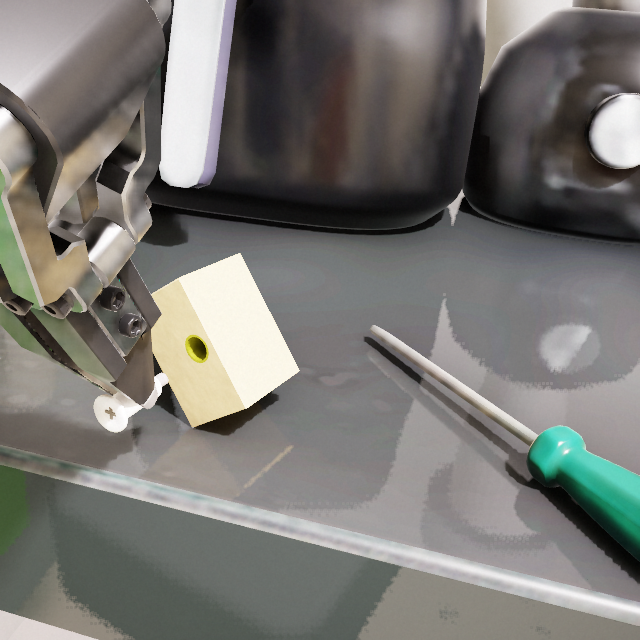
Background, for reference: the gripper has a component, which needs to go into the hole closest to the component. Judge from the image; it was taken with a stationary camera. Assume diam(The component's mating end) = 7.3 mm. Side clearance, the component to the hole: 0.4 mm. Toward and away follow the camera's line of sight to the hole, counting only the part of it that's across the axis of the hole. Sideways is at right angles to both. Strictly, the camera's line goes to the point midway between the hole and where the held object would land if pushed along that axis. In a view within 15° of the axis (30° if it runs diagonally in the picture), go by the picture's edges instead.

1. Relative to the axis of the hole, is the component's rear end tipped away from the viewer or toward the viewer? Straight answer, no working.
Toward
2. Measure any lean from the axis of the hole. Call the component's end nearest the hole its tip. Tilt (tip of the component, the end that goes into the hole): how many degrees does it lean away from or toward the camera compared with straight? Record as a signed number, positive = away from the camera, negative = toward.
4°
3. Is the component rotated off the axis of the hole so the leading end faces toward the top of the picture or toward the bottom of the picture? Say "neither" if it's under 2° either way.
Up
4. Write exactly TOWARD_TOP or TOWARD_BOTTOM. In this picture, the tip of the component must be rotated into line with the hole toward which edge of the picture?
TOWARD_BOTTOM
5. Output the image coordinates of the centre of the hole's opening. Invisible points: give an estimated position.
(196, 348)
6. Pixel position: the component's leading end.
(164, 377)
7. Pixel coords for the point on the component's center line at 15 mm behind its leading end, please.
(129, 400)
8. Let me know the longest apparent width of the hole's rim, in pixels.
26
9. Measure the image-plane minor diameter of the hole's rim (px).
17
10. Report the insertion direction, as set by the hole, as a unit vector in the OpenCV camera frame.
[0.52, -0.33, 0.79]
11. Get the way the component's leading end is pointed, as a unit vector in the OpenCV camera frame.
[0.44, -0.35, 0.83]
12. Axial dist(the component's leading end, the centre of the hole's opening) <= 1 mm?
No
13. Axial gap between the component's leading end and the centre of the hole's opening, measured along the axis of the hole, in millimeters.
16 mm
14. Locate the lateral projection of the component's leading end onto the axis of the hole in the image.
(160, 368)
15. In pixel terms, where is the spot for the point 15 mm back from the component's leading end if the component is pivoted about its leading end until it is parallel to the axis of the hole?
(126, 399)
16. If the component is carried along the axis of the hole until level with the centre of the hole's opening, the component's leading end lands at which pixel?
(200, 357)
